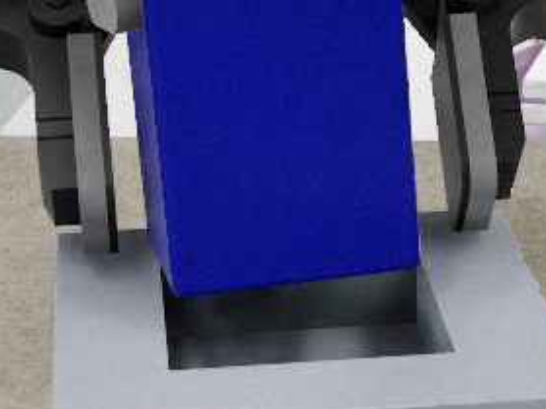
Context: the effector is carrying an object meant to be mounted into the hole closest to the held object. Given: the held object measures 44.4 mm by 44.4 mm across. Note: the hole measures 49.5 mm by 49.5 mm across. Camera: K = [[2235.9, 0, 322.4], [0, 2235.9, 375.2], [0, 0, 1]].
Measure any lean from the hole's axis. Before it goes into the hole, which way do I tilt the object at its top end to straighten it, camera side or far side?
Camera side
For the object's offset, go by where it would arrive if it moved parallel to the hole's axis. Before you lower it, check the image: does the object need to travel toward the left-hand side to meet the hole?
No
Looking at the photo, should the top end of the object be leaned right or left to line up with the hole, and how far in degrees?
Right, 2.7°
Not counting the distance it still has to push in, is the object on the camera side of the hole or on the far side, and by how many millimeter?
On the far side, 13 mm.
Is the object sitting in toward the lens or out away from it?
out
